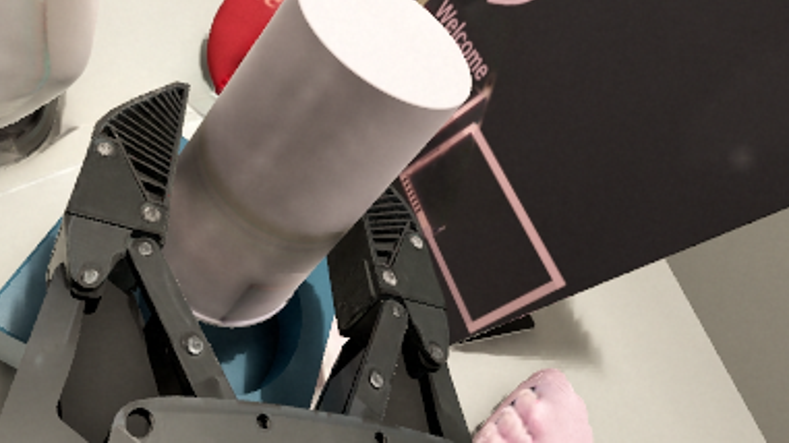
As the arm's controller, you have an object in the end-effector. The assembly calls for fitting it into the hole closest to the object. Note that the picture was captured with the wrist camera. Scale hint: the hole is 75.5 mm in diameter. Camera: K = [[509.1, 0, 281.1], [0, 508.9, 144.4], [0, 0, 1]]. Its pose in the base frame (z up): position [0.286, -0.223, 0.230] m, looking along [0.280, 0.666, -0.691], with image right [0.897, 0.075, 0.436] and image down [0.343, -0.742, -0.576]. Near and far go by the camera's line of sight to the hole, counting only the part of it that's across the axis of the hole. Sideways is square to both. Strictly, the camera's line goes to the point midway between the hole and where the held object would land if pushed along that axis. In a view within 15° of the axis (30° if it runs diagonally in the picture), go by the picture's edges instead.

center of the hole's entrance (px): (225, 300)
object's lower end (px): (222, 241)
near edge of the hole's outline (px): (166, 371)
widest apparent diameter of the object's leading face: 174 px
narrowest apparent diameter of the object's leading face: 146 px
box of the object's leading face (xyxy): [136, 169, 299, 328]
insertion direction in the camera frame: [-0.44, 0.58, 0.69]
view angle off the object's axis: 35°
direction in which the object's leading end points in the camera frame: [-0.44, 0.60, 0.67]
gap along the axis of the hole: 18.5 mm
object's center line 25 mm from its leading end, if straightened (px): (245, 212)
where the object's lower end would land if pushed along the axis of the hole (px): (207, 259)
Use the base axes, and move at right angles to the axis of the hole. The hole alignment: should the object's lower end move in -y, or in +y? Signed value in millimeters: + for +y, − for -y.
-16.6
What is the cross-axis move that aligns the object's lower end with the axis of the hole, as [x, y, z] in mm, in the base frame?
[11.0, -16.6, 0.0]
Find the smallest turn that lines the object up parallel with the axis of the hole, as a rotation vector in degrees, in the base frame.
[2, 0, 0]
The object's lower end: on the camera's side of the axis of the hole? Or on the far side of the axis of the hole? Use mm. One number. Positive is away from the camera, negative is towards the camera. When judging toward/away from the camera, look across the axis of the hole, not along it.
9.1
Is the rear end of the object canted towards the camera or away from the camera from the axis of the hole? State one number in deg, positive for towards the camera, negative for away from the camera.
-1
